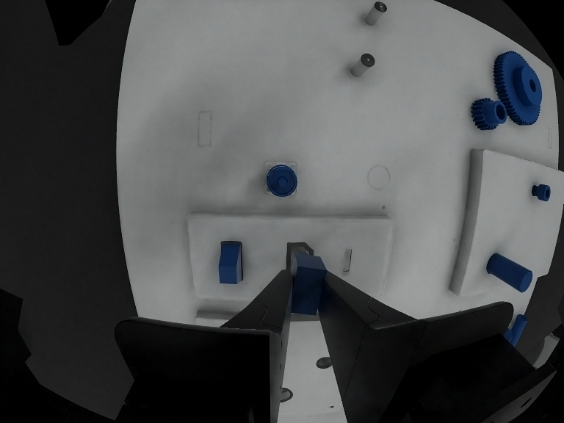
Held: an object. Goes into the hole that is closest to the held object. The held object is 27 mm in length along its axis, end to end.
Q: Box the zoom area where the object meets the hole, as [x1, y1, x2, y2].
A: [260, 220, 370, 330]
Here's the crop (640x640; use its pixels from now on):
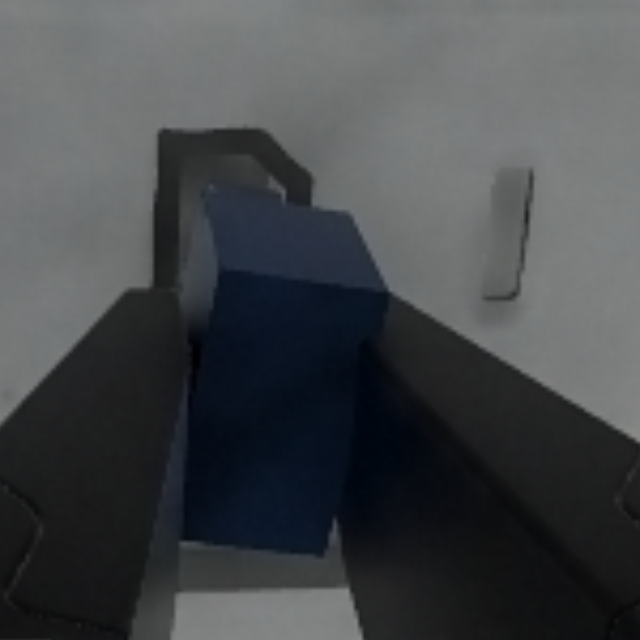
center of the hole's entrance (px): (230, 245)
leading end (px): (238, 279)
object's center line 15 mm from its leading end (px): (256, 350)
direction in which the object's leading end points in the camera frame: [-0.02, -0.15, 0.99]
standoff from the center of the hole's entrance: 0.0133 m
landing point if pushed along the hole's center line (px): (223, 220)
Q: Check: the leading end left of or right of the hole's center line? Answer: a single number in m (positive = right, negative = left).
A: -0.0001
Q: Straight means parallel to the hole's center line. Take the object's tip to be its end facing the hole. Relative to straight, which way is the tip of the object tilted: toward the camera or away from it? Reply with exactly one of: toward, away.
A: away
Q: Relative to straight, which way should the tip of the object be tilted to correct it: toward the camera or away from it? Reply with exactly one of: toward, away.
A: toward
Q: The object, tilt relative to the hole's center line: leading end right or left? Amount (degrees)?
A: 0 deg
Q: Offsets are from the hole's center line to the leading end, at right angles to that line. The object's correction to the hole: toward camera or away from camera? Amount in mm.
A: Away from camera, 2.7 mm.
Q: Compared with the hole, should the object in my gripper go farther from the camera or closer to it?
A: It should go farther from the camera.
